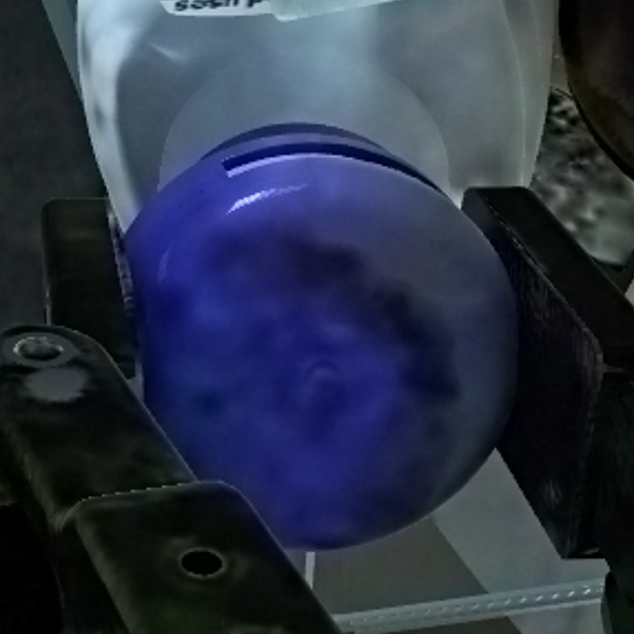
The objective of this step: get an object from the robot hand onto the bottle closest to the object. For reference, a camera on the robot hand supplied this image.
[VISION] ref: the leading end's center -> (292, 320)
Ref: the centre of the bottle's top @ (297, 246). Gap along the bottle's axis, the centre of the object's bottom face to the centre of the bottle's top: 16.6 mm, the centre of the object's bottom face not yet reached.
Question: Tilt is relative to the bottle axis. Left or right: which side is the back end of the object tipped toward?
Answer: Right
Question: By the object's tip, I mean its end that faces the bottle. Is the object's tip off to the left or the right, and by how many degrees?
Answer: The left, 12°
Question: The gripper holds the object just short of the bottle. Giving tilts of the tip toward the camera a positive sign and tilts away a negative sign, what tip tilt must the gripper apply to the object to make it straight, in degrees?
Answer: +11°
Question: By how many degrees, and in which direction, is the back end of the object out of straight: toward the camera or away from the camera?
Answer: 11°, toward the camera
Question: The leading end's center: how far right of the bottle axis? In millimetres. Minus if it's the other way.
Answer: +0.1
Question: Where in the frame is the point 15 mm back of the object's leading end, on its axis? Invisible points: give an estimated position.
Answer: (321, 376)
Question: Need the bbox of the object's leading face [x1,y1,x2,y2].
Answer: [98, 132, 486, 495]
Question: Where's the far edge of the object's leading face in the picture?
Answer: (285, 495)
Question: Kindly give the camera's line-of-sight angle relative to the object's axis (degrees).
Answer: 23°
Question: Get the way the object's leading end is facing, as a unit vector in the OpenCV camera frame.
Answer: [0.00, -0.29, 0.96]
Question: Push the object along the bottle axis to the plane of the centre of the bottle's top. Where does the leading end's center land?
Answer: (298, 244)
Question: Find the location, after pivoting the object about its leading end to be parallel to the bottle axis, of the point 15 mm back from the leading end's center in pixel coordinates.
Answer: (285, 402)
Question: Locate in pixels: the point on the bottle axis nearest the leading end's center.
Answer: (291, 322)
